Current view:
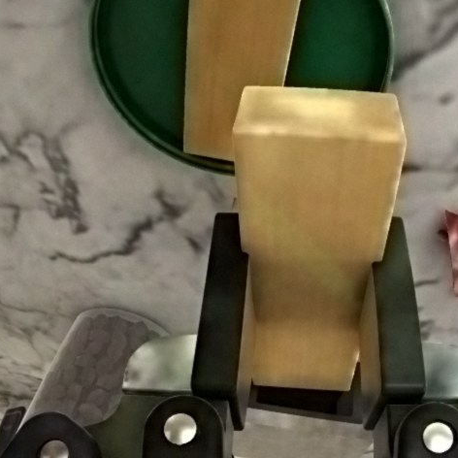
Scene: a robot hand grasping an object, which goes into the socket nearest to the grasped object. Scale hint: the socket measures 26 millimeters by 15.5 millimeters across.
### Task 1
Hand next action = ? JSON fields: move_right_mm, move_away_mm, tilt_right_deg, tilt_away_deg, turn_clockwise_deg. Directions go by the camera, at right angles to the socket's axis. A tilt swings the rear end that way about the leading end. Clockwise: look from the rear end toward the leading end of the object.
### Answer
{"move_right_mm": 2.9, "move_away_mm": -2.5, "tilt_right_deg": 7, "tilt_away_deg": 1, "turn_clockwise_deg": 2}
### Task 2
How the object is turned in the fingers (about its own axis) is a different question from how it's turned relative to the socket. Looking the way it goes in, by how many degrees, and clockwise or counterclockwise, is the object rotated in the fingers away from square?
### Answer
It's rotated 2° clockwise away from square.
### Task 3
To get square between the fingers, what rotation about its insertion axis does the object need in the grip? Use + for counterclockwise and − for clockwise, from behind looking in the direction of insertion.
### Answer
2°
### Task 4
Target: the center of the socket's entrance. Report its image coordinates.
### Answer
(307, 384)
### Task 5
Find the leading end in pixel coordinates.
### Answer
(302, 365)
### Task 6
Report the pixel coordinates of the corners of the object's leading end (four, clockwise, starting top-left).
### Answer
(258, 339), (349, 344), (349, 392), (252, 385)
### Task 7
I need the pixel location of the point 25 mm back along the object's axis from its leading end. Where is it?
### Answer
(307, 309)
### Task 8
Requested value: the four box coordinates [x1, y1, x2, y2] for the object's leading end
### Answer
[252, 339, 349, 392]
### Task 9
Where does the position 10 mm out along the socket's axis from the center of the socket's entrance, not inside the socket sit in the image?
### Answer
(314, 366)
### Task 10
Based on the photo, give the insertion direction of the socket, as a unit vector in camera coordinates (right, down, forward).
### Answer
[-0.09, 0.59, 0.80]
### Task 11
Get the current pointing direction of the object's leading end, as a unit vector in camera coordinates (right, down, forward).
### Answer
[0.03, 0.61, 0.80]
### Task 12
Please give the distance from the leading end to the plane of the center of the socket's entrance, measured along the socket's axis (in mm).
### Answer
5
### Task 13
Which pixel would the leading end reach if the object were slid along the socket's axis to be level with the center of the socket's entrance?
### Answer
(299, 373)
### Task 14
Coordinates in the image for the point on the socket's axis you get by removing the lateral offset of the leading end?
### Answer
(310, 376)
